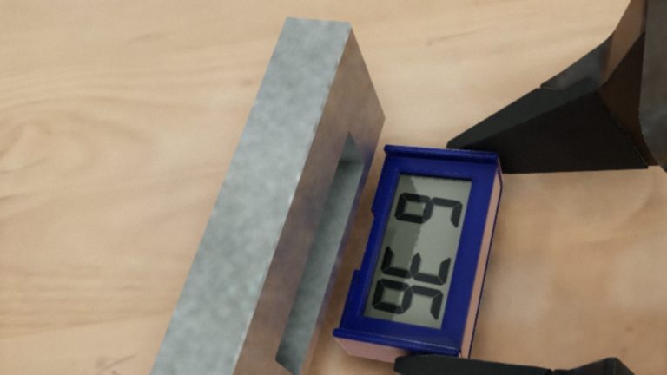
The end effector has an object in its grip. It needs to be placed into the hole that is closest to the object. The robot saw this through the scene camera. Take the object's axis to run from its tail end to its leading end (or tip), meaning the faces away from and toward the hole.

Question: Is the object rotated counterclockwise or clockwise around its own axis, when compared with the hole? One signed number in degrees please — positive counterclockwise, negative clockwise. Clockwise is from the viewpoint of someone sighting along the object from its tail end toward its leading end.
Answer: -3
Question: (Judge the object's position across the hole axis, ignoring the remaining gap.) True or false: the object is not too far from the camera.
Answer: False
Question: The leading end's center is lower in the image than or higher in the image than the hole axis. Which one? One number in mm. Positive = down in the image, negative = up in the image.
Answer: -4
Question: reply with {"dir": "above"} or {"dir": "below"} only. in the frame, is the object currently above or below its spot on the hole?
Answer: {"dir": "above"}
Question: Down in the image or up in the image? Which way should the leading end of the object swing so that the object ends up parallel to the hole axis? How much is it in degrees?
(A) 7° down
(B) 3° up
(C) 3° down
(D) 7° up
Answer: B
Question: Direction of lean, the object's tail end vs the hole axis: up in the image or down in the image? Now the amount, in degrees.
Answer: 3° up
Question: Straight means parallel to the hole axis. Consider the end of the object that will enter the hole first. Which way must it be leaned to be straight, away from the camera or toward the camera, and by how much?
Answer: Toward the camera, 2°
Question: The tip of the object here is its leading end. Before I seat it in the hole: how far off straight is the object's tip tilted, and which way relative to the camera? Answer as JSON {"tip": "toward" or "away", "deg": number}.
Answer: {"tip": "away", "deg": 2}
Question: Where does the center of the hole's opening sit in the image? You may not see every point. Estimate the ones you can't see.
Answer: (324, 252)
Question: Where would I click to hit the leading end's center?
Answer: (366, 246)
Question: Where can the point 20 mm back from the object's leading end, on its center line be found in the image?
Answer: (432, 254)
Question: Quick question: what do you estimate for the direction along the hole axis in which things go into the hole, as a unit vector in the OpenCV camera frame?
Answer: [-0.92, -0.15, 0.35]
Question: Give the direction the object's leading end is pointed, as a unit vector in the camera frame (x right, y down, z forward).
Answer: [-0.92, -0.09, 0.38]
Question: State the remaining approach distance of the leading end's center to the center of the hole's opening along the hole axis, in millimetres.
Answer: 3 mm
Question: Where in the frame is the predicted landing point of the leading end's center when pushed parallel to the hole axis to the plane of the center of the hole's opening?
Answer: (356, 244)
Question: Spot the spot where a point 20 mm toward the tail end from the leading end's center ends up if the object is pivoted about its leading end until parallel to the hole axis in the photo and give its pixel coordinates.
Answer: (432, 258)
